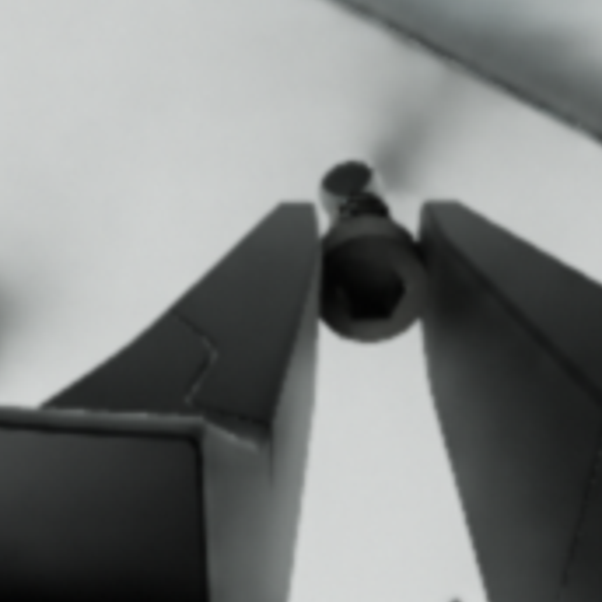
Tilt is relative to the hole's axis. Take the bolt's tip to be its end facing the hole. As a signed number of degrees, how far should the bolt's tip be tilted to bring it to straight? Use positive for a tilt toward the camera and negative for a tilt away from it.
+2.1°
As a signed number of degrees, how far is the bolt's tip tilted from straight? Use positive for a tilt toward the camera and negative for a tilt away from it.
-2.1°
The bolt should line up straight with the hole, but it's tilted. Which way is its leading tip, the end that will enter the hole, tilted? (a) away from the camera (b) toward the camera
a
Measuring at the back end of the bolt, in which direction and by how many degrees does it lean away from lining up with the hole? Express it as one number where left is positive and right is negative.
+2.4°
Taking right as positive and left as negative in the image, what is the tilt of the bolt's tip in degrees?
2.4°
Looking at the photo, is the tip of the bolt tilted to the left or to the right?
To the right.
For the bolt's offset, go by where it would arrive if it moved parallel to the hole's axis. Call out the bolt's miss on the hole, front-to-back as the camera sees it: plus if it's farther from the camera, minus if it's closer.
+1.9 mm
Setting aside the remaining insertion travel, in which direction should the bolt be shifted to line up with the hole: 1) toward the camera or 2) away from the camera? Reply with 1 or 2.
1
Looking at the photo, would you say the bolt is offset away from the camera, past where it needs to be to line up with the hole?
Yes
